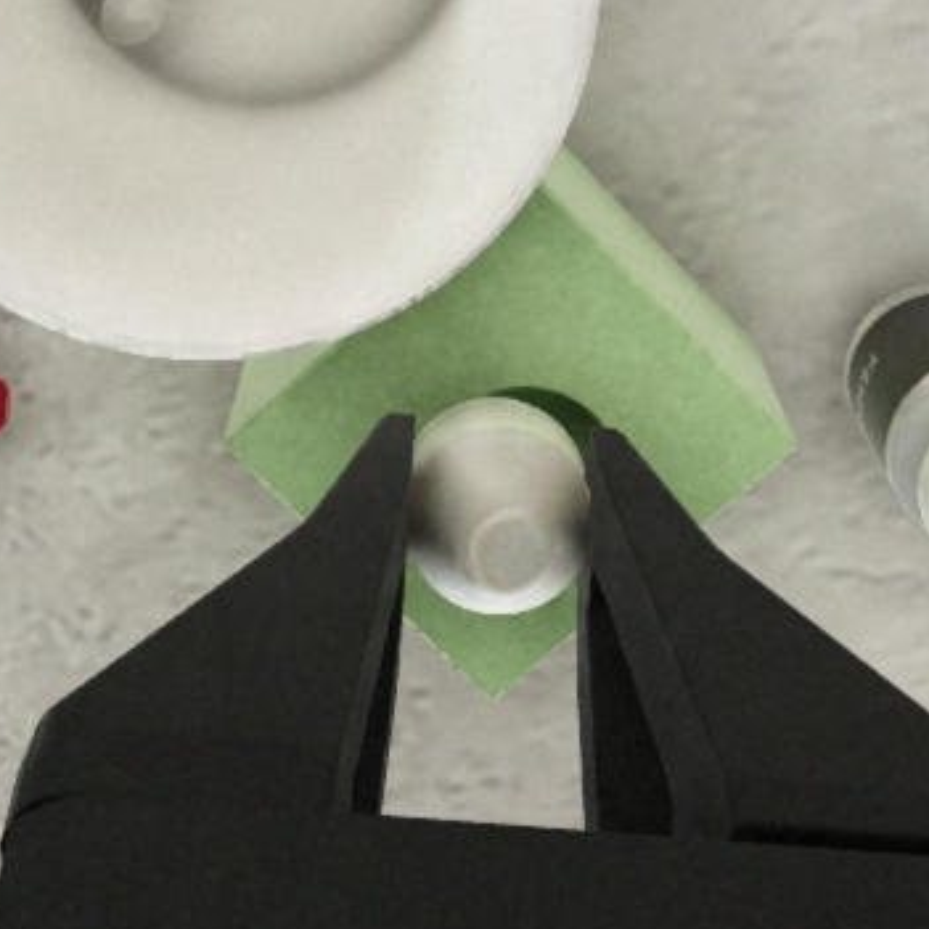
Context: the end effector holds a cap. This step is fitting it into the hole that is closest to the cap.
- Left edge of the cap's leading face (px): (401, 495)
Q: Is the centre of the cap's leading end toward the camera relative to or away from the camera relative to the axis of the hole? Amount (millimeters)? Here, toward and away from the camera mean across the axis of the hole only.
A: Toward, 0.4 mm
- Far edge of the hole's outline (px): (530, 562)
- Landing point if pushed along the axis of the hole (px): (492, 473)
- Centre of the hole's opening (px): (524, 475)
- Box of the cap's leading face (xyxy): [401, 396, 586, 580]
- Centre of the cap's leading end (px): (493, 488)
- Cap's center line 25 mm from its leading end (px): (502, 546)
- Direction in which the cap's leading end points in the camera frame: [0.03, -0.02, 1.00]
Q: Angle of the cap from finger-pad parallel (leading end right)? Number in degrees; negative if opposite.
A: 0
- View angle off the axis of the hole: 25°
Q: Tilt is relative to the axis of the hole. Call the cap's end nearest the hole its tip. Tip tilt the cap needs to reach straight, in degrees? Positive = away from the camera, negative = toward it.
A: -13°
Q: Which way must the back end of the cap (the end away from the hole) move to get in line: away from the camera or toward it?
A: Away from the camera
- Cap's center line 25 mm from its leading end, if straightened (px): (500, 604)
